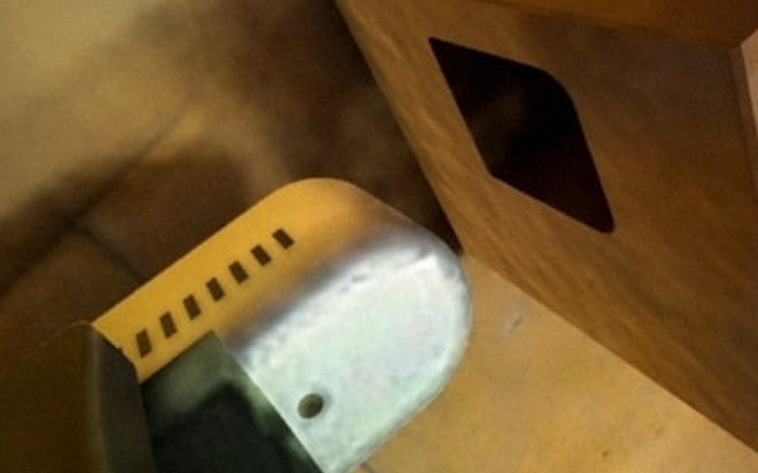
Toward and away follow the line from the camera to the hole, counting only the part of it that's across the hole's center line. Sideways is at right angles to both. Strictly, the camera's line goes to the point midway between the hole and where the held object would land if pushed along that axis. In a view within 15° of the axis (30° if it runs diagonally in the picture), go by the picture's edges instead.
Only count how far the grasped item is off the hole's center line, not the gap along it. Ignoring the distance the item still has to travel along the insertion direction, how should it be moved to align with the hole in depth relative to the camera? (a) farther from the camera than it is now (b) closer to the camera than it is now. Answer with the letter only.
b
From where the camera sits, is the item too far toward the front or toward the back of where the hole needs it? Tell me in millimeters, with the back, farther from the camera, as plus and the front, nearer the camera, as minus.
+2 mm
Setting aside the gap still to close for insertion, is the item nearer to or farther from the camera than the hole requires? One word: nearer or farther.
farther
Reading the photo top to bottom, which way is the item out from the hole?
Toward the bottom
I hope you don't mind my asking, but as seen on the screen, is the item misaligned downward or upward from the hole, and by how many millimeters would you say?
Downward, 2 mm
